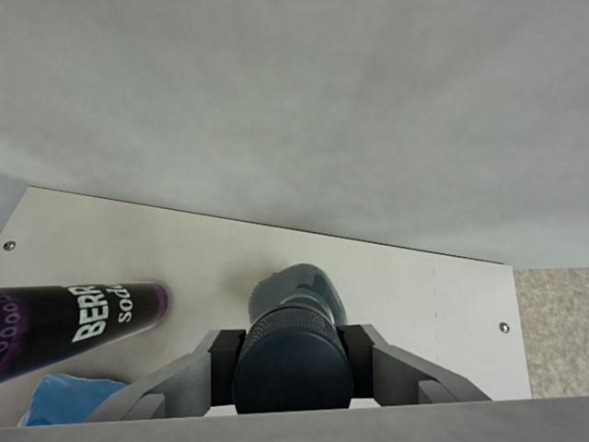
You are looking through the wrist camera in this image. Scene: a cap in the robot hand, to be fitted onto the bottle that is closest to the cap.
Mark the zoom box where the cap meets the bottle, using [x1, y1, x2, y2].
[140, 222, 360, 442]
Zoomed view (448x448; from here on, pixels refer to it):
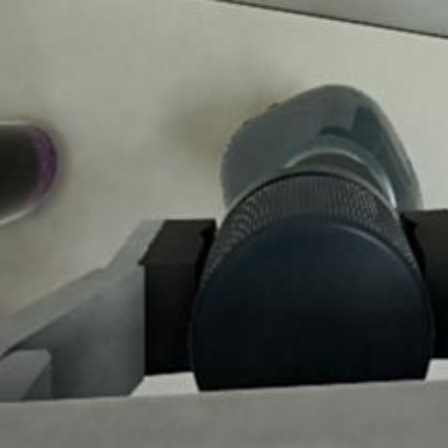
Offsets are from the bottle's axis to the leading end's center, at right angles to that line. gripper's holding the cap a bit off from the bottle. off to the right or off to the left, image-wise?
to the left
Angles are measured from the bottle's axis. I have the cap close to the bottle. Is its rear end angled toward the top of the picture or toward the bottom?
Bottom
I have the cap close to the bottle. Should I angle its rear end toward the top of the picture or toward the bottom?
Top
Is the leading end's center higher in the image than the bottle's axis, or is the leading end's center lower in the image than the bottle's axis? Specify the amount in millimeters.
2 mm lower
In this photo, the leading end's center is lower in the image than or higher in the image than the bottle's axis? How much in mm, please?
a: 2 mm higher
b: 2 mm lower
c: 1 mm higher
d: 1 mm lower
b
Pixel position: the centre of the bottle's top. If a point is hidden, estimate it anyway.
x=330, y=224
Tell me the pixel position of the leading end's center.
x=309, y=262
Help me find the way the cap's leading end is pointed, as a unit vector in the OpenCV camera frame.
[-0.04, 0.01, 1.00]
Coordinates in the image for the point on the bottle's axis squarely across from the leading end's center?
x=335, y=248
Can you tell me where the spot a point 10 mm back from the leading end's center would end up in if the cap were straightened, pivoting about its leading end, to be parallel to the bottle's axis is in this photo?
x=310, y=283
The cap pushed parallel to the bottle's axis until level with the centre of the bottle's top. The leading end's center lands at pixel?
x=308, y=235
